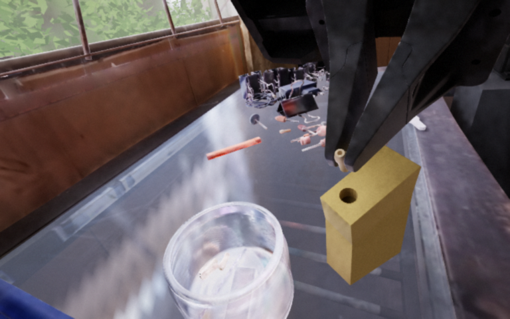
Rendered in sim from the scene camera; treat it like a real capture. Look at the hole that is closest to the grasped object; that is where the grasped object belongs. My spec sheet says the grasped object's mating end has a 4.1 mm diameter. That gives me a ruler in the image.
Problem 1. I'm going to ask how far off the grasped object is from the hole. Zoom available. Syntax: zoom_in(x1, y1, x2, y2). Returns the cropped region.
zoom_in(280, 120, 400, 240)
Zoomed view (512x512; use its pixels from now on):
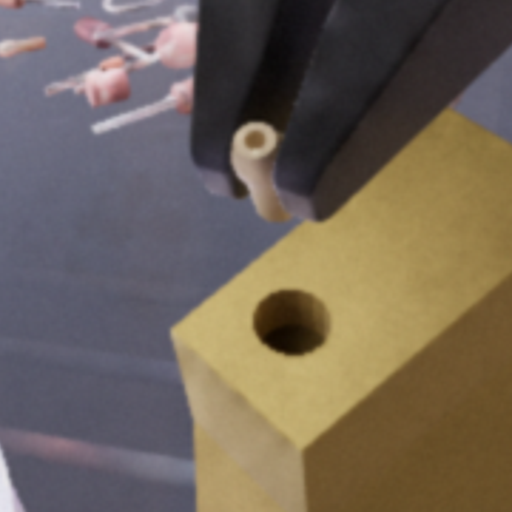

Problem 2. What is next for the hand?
Swing the grasped object's tail end 6 deg right and 10 deg away from the camera, pivoting on its leading end. Then push it straight in.

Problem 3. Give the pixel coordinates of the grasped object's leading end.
(278, 206)

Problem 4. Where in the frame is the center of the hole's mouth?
(291, 321)

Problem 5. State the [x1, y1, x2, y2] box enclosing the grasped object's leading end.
[257, 188, 299, 225]

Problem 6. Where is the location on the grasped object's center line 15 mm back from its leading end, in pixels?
(256, 142)

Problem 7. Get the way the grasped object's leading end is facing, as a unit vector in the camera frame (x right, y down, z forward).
[0.43, 0.43, 0.79]

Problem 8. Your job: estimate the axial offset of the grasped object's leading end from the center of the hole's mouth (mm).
25.9 mm

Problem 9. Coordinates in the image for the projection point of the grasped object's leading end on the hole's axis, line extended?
(282, 202)

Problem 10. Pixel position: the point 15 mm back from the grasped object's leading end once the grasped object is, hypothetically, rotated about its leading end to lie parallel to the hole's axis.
(270, 116)

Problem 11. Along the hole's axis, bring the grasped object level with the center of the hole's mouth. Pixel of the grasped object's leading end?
(287, 324)

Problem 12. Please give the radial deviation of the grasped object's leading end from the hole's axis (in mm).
0.6 mm
